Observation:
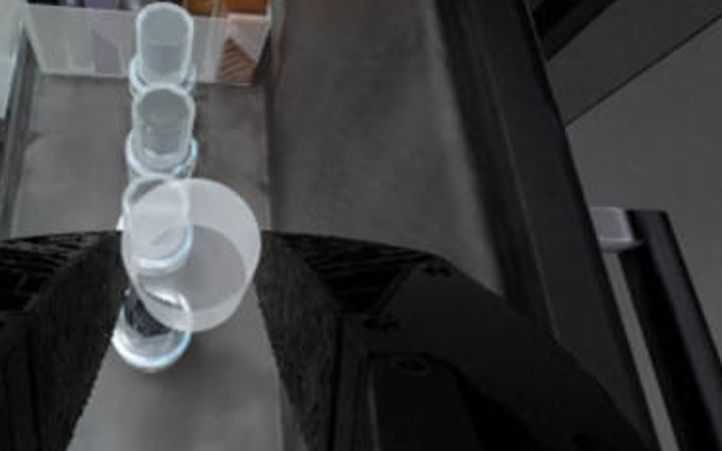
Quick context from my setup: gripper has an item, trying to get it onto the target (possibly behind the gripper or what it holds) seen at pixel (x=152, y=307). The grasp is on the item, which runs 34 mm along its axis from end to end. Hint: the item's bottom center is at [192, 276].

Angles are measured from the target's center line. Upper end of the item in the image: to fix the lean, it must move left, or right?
right
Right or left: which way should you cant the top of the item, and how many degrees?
Right, 5 degrees
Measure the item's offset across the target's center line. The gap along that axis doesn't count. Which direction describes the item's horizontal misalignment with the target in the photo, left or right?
Right
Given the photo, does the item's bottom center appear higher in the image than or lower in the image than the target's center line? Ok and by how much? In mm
lower, 6.3 mm
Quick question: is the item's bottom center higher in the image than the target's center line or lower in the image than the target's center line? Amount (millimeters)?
lower, 6.3 mm
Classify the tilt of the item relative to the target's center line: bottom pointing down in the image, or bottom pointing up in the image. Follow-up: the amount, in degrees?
up, 2 deg
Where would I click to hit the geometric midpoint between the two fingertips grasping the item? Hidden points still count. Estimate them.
[192, 249]
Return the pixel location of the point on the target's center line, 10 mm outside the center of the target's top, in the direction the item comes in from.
[152, 302]
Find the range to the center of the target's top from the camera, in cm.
21.8 cm
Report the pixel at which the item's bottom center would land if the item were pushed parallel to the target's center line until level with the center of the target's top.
[177, 323]
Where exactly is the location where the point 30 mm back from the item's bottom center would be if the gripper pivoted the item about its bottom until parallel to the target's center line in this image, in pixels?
[202, 242]
